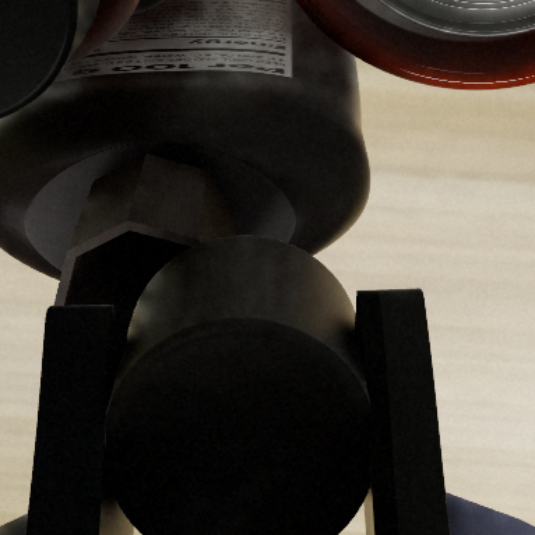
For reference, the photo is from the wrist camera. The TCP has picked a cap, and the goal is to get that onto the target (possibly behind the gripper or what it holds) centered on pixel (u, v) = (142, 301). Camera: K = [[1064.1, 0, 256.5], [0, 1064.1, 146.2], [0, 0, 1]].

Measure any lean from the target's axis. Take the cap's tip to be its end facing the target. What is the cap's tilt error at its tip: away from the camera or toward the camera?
The tip is off by 9.0° away from the camera.
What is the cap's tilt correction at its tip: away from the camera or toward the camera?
The tip needs 9.0° toward the camera.
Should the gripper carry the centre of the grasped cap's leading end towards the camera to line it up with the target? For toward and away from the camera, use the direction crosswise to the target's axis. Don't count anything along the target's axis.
no
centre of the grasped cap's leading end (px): (244, 346)
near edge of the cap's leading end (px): (261, 234)
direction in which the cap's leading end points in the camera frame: [0.01, -0.23, 0.97]
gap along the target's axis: 0.0111 m
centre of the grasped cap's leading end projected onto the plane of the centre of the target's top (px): (246, 302)
